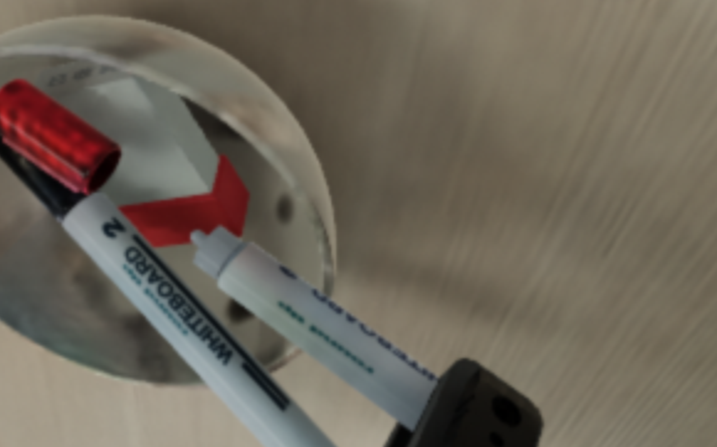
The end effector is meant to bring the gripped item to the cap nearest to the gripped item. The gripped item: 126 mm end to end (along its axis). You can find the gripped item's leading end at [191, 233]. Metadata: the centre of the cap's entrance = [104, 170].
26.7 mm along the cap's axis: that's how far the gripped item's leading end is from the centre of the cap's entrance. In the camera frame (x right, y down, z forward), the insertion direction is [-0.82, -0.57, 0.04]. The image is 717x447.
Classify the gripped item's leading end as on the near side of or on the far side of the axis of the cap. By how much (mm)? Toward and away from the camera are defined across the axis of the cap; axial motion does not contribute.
Near side, 1 mm
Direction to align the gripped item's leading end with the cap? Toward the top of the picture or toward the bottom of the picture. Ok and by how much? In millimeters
0 mm
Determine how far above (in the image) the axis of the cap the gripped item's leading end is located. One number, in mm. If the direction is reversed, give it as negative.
0
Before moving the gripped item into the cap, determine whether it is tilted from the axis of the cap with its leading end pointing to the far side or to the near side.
Far side
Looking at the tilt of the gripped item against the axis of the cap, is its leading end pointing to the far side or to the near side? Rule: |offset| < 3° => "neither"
Far side
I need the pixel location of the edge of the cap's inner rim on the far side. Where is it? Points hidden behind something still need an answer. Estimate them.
[111, 175]
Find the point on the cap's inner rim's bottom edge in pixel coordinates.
[89, 191]
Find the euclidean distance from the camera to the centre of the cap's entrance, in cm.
16.3 cm
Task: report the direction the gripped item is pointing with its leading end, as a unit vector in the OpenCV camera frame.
[-0.80, -0.58, 0.17]
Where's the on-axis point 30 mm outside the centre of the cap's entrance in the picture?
[203, 239]
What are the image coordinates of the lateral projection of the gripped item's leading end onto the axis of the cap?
[193, 232]
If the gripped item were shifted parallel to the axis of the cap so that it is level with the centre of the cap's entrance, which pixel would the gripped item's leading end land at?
[103, 171]
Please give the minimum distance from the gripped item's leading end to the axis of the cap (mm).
1 mm
